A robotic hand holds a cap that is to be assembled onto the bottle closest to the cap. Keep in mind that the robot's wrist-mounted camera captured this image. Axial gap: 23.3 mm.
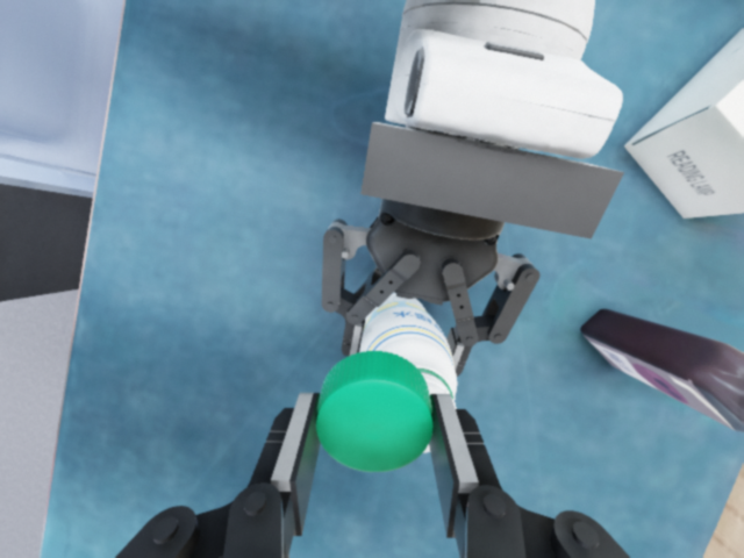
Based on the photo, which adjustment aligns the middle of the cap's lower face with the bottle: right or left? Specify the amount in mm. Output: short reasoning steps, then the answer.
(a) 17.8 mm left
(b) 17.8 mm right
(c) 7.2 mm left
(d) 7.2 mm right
Leading end at (374, 396), bottle at (420, 419)
Gap along the axis ≈ 23.3 mm
Pushed straight on, it lands at (374, 373)
Its miss has a component of 38.5 px left
Scale that way ≈ 2.16 px/mm
Offset = 38.5 / 2.16 = 17.8 mm
Answer: b

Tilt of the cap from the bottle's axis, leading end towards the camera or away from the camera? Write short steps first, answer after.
If it were straight, the cap would be seen about 26° from end-on
It's seen about 39° from end-on
Its back end leans 39 - 26 = 13° away from the camera, so its leading end points towards the camera
Answer: Towards

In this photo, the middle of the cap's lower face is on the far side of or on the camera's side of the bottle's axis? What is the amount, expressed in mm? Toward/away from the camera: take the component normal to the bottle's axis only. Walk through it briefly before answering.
Leading end at (374, 396), bottle at (420, 419)
Gap along the axis ≈ 23.3 mm
Pushed straight on, it lands at (374, 373)
Its miss has a component of 52.2 px towards the camera
Scale that way ≈ 2.06 px/mm
Offset = 52.2 / 2.06 = 25.3 mm
Answer: Camera's side, 25.3 mm
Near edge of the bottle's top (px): (415, 384)
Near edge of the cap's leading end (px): (366, 350)
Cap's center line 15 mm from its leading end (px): (374, 425)
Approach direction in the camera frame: [0.01, -0.11, 0.99]
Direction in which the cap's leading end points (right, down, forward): [0.02, -0.33, 0.94]
